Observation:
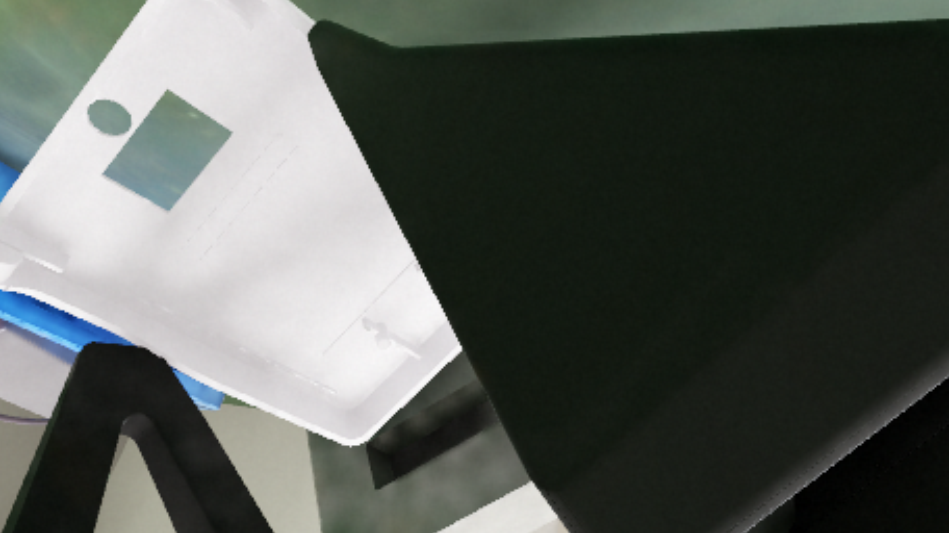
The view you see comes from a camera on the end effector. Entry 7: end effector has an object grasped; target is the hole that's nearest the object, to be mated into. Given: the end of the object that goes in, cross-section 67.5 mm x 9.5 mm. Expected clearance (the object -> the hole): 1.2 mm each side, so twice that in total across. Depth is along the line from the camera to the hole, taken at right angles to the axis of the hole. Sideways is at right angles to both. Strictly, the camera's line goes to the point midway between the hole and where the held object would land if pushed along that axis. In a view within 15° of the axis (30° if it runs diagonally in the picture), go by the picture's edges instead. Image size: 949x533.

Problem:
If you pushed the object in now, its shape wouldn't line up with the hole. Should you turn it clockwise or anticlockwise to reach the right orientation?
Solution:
Turn it clockwise.
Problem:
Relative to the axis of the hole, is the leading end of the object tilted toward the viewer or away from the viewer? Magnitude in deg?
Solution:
14 degrees toward
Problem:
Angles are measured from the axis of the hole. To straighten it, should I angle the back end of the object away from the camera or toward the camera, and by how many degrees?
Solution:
Toward the camera, 14 degrees
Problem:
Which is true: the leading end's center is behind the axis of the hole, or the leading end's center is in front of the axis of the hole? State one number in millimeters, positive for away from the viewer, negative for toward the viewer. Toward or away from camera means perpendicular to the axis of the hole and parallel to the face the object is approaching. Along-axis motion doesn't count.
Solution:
4.5
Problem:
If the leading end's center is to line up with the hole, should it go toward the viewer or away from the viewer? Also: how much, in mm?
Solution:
4.5 mm toward
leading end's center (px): x=452, y=338
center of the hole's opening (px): x=491, y=397
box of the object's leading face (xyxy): [353, 223, 570, 449]
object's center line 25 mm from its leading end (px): x=368, y=287
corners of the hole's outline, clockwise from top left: x=364, y=443, x=608, y=301, x=637, y=343, x=375, y=491
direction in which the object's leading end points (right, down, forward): [0.72, 0.53, 0.44]
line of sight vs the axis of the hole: 30 degrees
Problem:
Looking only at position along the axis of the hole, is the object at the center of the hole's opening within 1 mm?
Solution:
no
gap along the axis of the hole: 19.8 mm
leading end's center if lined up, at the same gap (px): x=453, y=365
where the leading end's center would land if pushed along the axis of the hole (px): x=489, y=372
